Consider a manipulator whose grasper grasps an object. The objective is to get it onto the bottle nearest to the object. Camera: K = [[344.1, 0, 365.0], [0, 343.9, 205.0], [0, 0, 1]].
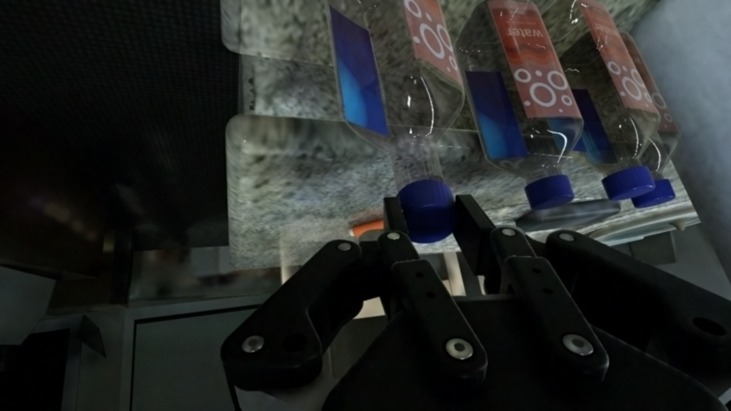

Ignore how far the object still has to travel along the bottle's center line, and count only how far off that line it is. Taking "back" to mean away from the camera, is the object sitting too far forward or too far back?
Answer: too far forward
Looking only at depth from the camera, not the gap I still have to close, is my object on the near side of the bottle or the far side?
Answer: It's on the near side.
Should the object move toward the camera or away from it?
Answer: away
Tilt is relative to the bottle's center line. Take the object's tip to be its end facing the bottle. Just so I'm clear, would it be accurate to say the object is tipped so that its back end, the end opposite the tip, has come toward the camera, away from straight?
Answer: Yes
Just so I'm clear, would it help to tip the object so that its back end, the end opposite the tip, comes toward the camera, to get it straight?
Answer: No
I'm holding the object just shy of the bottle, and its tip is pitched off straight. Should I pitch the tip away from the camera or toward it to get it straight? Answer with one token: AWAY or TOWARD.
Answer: TOWARD
